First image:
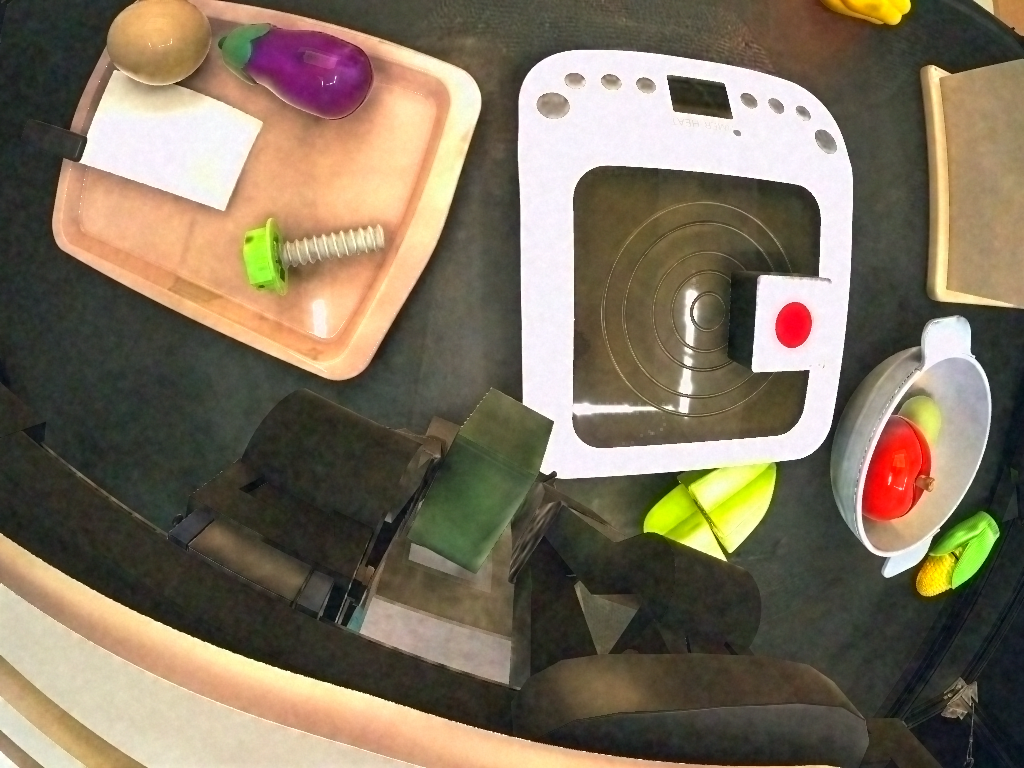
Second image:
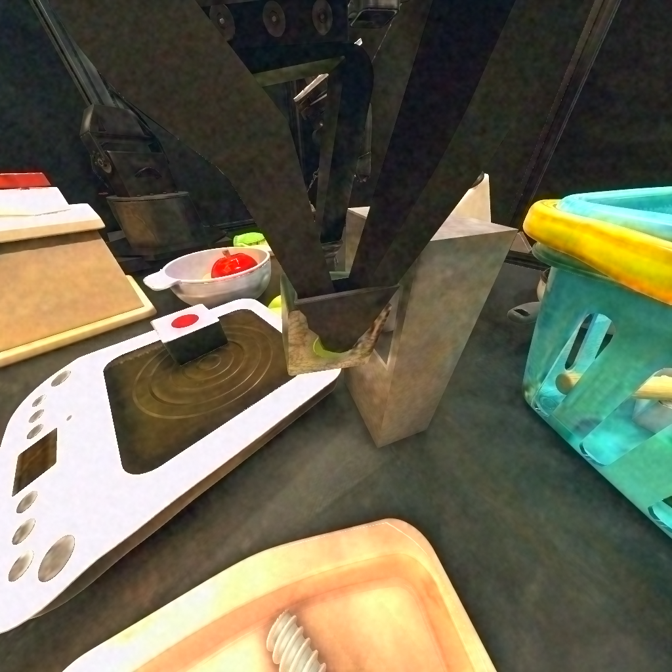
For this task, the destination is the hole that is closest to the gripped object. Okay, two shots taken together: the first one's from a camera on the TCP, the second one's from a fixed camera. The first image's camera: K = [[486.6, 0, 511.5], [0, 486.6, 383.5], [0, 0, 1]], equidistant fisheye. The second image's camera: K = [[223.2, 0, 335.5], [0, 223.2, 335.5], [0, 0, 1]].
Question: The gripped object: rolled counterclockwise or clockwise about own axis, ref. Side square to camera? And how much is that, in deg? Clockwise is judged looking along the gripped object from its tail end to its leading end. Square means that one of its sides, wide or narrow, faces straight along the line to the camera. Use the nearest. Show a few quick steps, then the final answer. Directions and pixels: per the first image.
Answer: Across its leading end, its midline runs from (427, 505) to (489, 539)
Square to the camera, that would run from (427, 504) to (489, 539)
So it's rolled about 1° counterclockwise
=> 1 degree counterclockwise
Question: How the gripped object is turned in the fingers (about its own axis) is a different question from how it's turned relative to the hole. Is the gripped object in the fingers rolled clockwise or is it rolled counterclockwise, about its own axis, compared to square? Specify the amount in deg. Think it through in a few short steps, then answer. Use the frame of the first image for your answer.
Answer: Across its leading end, its midline runs from (427, 505) to (489, 539)
Square in the fingers, that would run from (425, 508) to (490, 535)
So it's rolled about 9° clockwise
=> 9 degrees clockwise
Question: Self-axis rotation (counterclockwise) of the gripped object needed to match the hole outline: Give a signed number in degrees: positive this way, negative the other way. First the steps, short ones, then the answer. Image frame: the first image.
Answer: Across its leading end, its midline runs from (427, 505) to (489, 539)
Matched to the hole, that would run from (425, 508) to (490, 534)
So it's rolled about 11° clockwise
=> 11
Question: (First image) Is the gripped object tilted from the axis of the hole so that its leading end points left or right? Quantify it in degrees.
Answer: 3 degrees left
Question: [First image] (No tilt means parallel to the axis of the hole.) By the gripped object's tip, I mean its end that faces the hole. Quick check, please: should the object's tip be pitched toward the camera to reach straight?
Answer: Yes
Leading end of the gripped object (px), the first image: (458, 522)
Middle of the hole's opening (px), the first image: (452, 534)
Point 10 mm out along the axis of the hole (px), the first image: (464, 509)
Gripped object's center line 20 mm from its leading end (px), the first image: (485, 473)
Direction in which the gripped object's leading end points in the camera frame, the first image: [-0.44, 0.83, 0.35]
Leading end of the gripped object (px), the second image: (369, 320)
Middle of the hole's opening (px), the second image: (379, 318)
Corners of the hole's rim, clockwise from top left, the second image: (371, 268), (400, 291), (386, 365), (365, 336)
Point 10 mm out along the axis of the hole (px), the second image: (359, 323)
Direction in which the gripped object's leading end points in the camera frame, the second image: [0.95, -0.10, 0.29]
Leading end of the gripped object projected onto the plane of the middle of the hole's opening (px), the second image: (379, 318)
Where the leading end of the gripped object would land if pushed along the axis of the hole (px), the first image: (452, 535)
